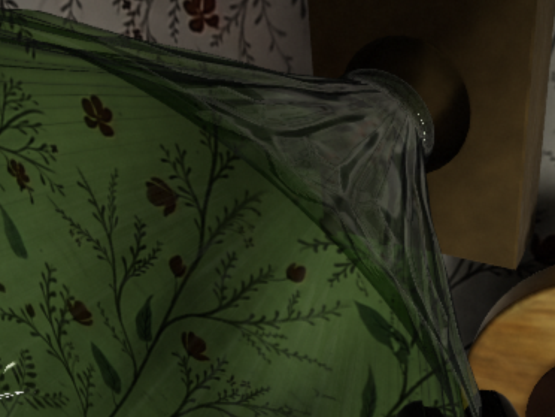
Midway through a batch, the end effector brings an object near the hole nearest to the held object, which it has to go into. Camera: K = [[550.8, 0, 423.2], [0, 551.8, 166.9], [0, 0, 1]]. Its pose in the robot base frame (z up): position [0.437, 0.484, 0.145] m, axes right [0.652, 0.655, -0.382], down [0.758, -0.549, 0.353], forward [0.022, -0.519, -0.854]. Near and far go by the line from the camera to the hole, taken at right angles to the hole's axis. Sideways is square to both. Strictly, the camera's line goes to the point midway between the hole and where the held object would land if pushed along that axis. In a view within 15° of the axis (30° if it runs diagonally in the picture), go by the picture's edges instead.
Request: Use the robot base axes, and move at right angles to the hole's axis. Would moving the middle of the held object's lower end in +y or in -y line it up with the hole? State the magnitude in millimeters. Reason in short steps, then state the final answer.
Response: Move down in the image ≈ -0.5 mm, along [0.99, -0.17, 0.00]
Move away from the camera ≈ -4.3 mm, along [-0.17, -0.99, 0.00]
y: -0.5 × -0.17 + -4.3 × -0.99 = 4.3 mm
Final answer: +y, 4.3 mm

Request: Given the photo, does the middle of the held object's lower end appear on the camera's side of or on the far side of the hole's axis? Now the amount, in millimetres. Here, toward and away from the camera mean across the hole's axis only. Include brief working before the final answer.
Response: Leading end at [377, 126], hole at [402, 108]
Gap along the axis ≈ 7.4 mm
Pushed straight in, it lands at [390, 117]
Its miss has a component of 14.8 px away from the camera
Scale that way ≈ 3.41 px/mm
Offset = 14.8 / 3.41 = 4.3 mm
Final answer: far side, 4.3 mm

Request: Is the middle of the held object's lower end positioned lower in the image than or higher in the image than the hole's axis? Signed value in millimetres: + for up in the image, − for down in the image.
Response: -0.5

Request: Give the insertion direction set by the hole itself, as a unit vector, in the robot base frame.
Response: [0.00, 0.00, -1.00]

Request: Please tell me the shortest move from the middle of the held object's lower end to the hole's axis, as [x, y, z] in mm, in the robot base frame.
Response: [0.3, 4.4, 0.0]

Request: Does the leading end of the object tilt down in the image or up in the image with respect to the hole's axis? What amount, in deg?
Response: up, 8°

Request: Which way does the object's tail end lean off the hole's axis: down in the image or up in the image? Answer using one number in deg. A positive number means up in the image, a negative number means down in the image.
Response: -8
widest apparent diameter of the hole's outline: 144 px
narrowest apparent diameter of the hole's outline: 124 px
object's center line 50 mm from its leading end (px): [259, 247]
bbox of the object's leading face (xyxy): [323, 67, 435, 179]
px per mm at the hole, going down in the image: 4.0
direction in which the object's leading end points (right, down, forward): [0.33, -0.47, 0.81]
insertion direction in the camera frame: [0.38, -0.35, 0.85]
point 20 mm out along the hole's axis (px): [364, 131]
